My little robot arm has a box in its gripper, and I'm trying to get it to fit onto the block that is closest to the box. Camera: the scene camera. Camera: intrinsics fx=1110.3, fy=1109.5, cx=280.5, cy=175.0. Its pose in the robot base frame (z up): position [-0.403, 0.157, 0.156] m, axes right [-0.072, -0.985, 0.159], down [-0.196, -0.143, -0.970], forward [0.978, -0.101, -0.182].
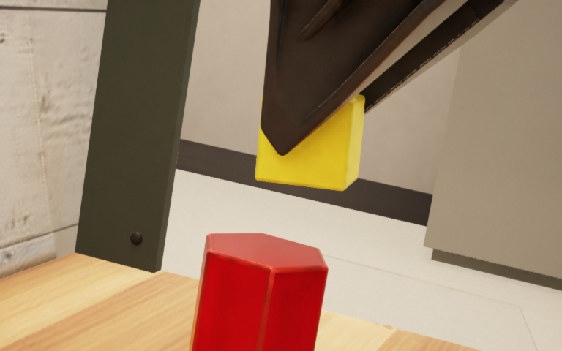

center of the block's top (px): (266, 248)
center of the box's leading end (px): (307, 180)
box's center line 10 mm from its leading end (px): (310, 150)
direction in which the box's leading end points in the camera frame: [-0.09, 0.98, 0.15]
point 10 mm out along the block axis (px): (271, 217)
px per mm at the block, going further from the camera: 0.8
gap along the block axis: 19.0 mm
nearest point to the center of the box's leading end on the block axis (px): (275, 189)
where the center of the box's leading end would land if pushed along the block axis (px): (298, 235)

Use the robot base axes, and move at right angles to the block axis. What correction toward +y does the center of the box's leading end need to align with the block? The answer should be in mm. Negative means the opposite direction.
12.2

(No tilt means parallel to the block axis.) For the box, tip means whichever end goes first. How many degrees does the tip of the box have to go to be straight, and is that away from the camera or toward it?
2°, away from the camera

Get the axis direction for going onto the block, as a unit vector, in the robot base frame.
[0.00, 0.00, -1.00]

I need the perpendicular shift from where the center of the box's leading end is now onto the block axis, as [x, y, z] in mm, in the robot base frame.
[-23.2, 12.2, 0.0]

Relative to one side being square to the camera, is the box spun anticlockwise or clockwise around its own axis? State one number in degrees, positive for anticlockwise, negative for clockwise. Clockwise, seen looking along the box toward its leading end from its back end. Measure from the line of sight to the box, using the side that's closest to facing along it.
-10

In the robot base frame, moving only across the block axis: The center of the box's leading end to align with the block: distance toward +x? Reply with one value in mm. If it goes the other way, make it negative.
-23.2

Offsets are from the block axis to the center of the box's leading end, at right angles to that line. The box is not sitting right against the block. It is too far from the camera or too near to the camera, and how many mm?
Too far from the camera, by 24.5 mm.

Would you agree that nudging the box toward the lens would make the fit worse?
No

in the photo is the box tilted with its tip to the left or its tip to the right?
right

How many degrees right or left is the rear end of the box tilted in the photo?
4° left.
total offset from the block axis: 26.2 mm
